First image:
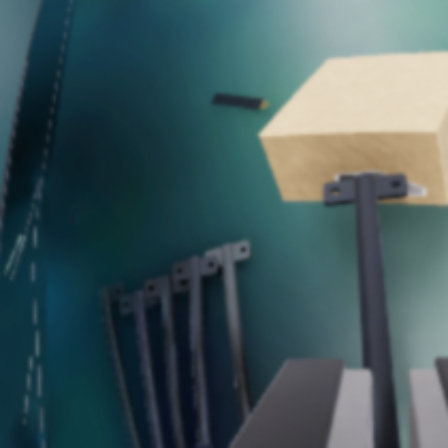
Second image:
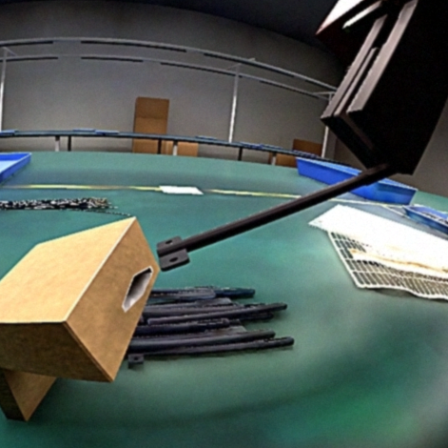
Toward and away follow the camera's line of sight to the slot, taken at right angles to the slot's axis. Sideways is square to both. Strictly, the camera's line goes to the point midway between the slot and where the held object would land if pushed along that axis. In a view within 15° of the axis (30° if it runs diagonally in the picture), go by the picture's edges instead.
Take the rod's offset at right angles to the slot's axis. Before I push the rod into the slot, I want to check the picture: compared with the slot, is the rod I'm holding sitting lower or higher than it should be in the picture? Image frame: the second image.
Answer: higher

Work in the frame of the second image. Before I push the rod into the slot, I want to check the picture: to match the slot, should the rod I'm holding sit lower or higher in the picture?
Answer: lower

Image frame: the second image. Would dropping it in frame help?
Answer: Yes

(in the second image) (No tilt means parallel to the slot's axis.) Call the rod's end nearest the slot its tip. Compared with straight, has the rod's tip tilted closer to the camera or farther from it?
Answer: Closer to the camera.

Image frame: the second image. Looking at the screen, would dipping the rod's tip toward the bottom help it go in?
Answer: No

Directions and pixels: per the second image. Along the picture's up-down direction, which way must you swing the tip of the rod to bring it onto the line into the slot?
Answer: Upward

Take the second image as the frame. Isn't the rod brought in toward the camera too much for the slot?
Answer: Yes

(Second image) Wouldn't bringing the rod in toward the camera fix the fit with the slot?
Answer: No

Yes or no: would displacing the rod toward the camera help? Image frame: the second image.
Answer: No
